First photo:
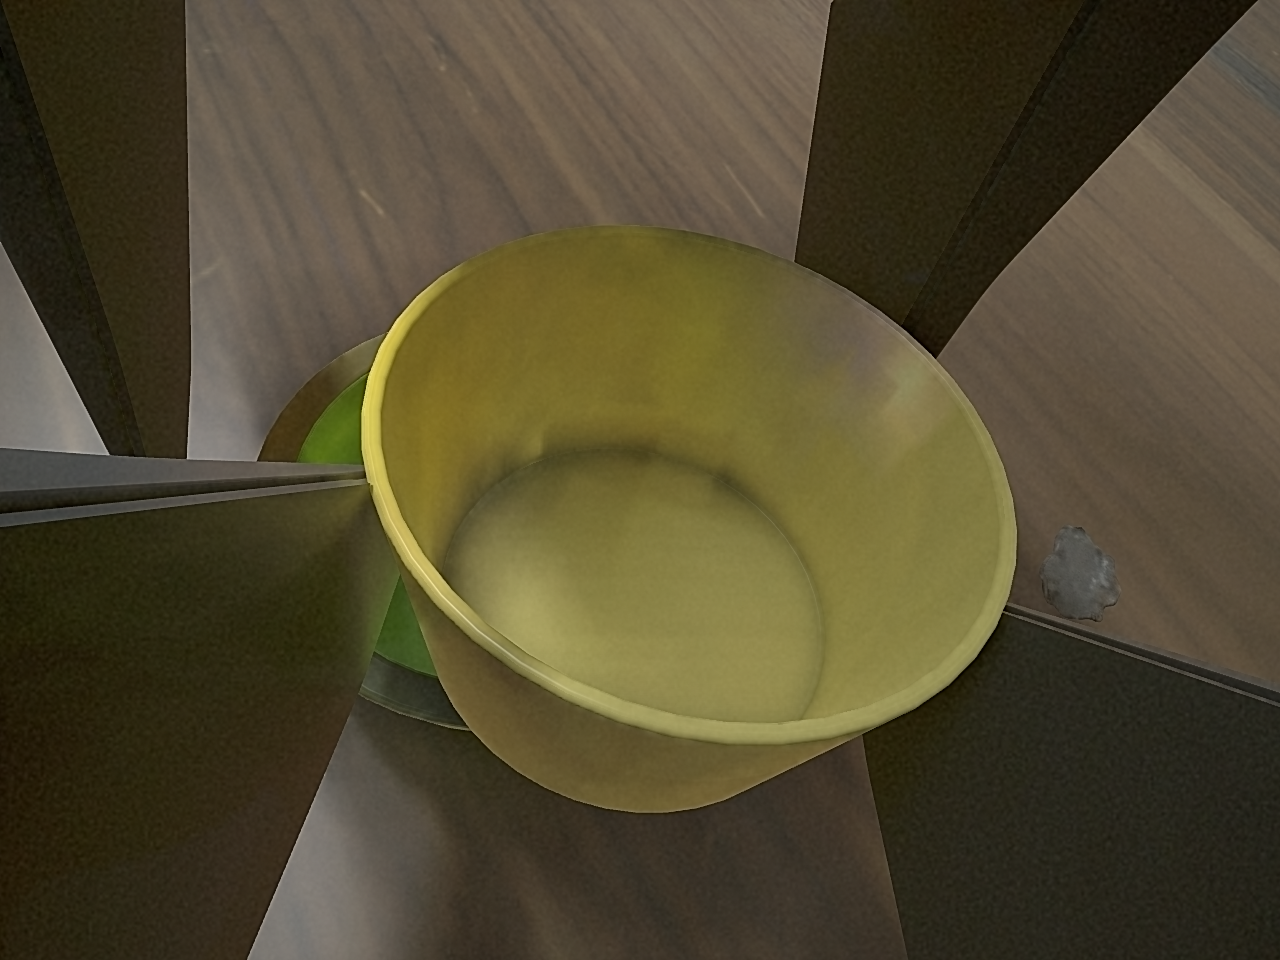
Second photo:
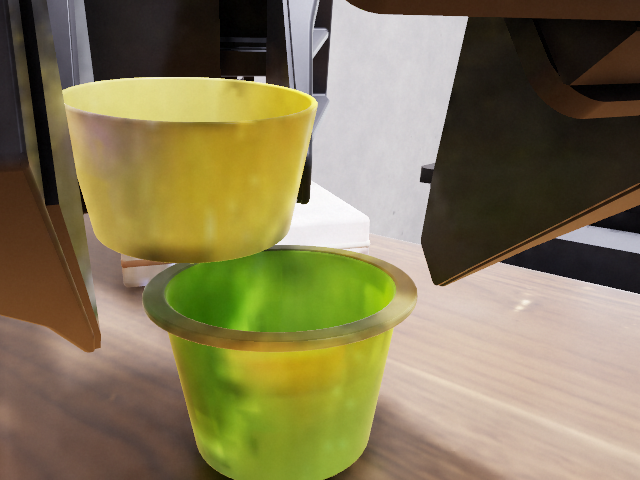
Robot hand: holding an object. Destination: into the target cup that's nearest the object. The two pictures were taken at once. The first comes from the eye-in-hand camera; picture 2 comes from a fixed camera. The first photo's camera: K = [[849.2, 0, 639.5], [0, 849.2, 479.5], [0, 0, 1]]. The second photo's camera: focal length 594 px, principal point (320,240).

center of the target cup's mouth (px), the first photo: (499,492)
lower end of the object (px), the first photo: (635,604)
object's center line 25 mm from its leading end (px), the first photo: (696,447)
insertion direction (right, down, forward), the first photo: [-0.21, 0.51, 0.83]
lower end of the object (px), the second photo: (195,223)
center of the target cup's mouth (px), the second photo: (281,282)
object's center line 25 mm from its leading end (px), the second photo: (191,110)
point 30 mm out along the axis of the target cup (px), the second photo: (280,138)
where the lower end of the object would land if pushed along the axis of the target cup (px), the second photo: (197,264)
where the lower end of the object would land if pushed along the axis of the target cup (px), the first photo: (617,638)

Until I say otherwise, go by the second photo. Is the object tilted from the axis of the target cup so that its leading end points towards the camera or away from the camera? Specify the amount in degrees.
away, 7.2 deg

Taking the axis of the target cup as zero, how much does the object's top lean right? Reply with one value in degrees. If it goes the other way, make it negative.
1.8

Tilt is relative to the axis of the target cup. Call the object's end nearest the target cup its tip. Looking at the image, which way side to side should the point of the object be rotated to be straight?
Right

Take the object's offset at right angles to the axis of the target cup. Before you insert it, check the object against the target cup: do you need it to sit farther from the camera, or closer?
Closer

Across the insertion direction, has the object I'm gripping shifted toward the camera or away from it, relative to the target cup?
It has shifted away from the camera.
